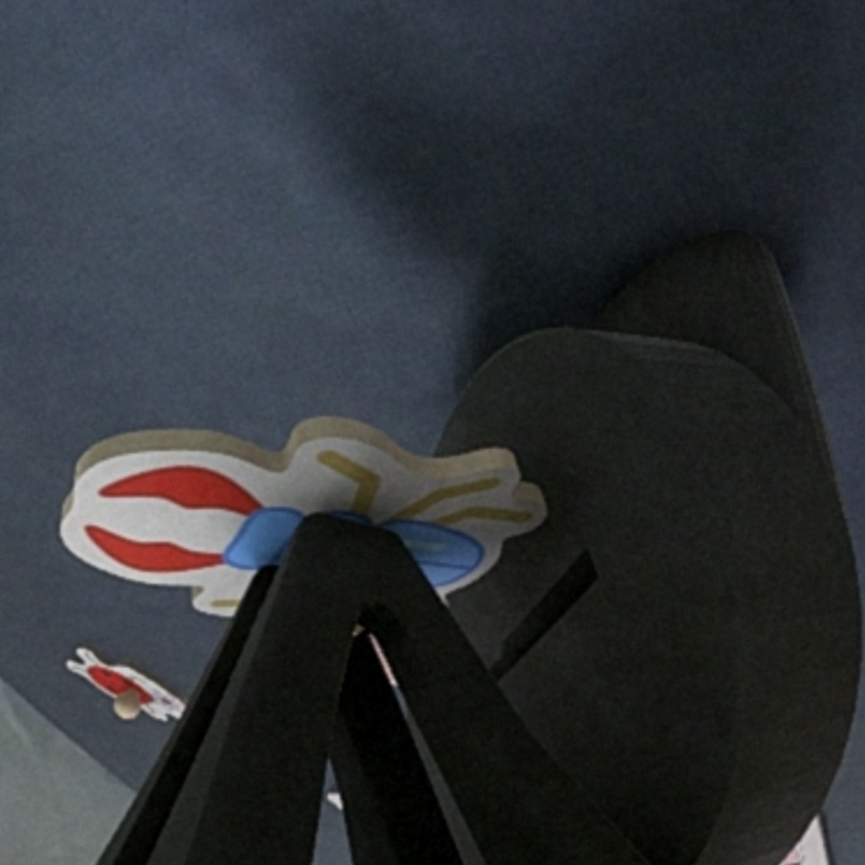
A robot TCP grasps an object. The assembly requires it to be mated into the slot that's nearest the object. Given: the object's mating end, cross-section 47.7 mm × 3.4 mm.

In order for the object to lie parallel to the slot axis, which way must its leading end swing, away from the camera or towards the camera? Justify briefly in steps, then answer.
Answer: If it were straight, the object would be seen about 62° from end-on
It's seen about 53° from end-on
Its tail end leans 62 - 53 = 9° towards the camera, so its leading end points away from the camera
So: towards
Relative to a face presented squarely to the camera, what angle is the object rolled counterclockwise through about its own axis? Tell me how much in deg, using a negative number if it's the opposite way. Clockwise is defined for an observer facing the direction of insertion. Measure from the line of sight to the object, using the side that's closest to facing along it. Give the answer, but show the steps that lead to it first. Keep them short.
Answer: Across its leading end, its midline runs from [485, 552] to [489, 570]
Square to the camera, that would run from [488, 551] to [485, 571]
So it's rolled about 35° counterclockwise
So: 35
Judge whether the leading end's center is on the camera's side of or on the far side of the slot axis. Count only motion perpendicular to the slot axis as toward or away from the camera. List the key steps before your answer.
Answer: Leading end at [487, 561], slot at [516, 645]
Gap along the axis ≈ 4.5 mm
Pushed straight in, it lands at [511, 561]
Its miss has a component of 4.4 px away from the camera
Scale that way ≈ 3.04 px/mm
Offset = 4.4 / 3.04 = 1.4 mm
So: far side
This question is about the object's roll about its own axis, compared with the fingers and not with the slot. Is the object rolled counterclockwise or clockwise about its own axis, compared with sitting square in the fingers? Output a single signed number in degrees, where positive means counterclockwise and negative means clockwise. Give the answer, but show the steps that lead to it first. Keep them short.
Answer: Across its leading end, its midline runs from [485, 552] to [489, 570]
Square in the fingers, that would run from [484, 552] to [489, 570]
So it's rolled about 0°
So: 0
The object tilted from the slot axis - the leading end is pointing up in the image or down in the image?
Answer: down
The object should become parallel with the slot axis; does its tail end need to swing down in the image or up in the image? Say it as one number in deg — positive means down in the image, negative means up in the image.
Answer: 6
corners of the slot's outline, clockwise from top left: [587, 546], [598, 577], [459, 717], [454, 692]
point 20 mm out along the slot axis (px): [401, 651]
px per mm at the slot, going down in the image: 6.2
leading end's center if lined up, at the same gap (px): [491, 647]
